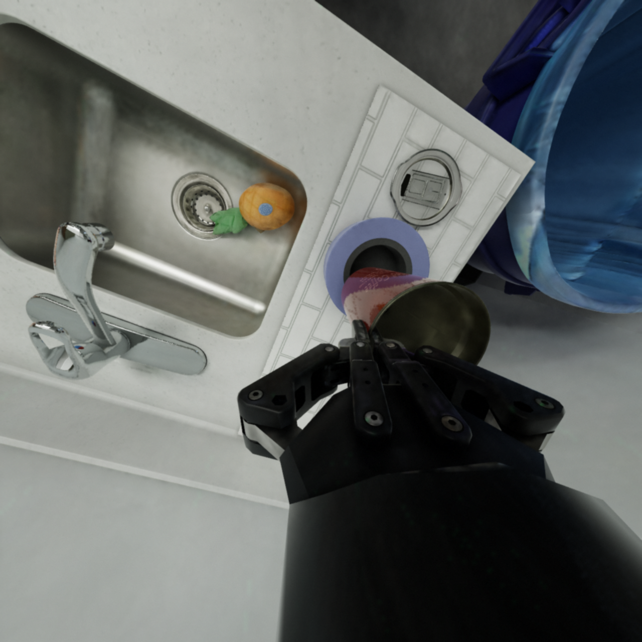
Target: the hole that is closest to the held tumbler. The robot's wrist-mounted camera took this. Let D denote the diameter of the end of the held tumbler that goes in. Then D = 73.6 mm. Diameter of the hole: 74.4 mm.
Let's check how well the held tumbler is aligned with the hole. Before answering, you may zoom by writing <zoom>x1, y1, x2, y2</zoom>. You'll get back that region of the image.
<zoom>290, 180, 460, 350</zoom>
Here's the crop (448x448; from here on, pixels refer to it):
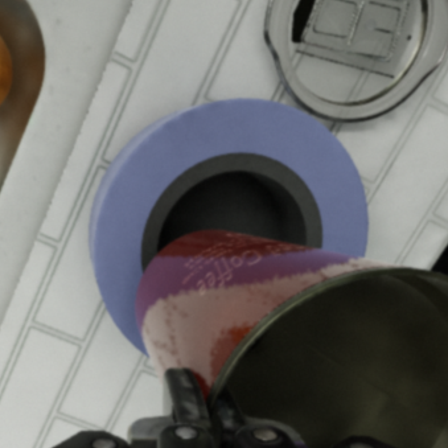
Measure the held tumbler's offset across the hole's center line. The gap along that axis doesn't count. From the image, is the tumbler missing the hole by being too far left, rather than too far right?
Yes
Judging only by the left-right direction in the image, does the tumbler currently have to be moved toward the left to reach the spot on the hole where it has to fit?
No
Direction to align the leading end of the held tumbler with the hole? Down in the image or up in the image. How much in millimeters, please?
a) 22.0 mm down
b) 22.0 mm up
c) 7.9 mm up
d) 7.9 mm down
b
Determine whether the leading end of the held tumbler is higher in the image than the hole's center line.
no
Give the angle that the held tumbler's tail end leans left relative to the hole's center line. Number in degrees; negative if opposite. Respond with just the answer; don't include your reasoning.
-3
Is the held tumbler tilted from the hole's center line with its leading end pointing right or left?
left
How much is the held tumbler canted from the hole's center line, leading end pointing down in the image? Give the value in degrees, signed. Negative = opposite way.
1
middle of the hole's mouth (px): [231, 250]
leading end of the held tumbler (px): [205, 302]
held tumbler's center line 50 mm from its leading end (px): [242, 333]
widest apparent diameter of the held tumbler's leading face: 148 px
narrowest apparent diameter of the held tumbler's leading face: 133 px
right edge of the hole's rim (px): [305, 249]
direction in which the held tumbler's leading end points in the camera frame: [-0.10, -0.35, 0.93]
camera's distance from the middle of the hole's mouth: 30.7 cm
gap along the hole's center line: 16.7 mm
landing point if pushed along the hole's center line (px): [197, 294]
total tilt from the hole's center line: 3 degrees
